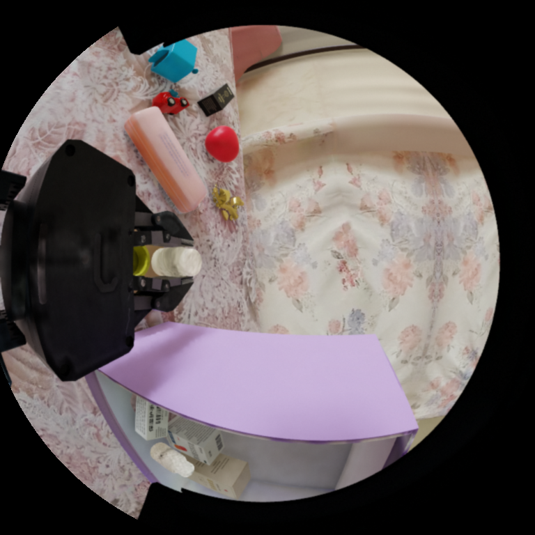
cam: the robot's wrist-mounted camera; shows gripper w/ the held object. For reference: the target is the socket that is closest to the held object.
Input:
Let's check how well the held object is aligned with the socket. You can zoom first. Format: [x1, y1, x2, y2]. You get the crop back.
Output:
[100, 190, 230, 320]
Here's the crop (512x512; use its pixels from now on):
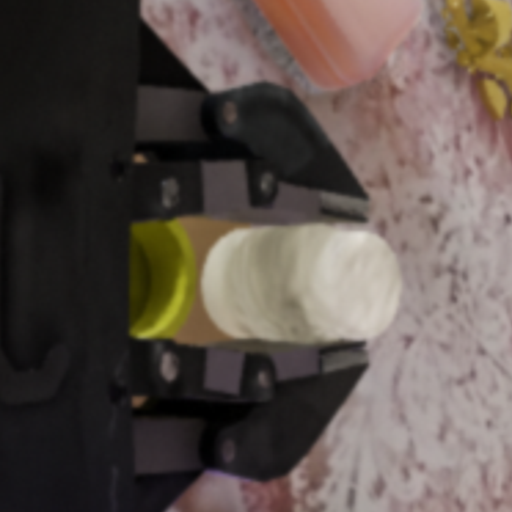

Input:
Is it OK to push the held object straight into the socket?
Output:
Not yet. Swing the held object's rear end 4 degrees toward the top of the picture, pivoting on its leading end. Move the held object 6 mm toward the top of the picture and 22 mm toward the viewer. Then guide it straight in.

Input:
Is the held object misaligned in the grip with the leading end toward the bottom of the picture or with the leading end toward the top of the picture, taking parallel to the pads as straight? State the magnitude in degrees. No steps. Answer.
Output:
0 degrees
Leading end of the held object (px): (242, 283)
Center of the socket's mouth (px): (135, 273)
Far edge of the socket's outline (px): (186, 267)
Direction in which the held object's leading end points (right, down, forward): [-0.92, -0.03, 0.40]
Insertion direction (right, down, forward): [-0.92, 0.04, 0.39]
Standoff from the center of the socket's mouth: 13 mm
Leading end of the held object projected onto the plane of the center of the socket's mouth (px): (212, 287)
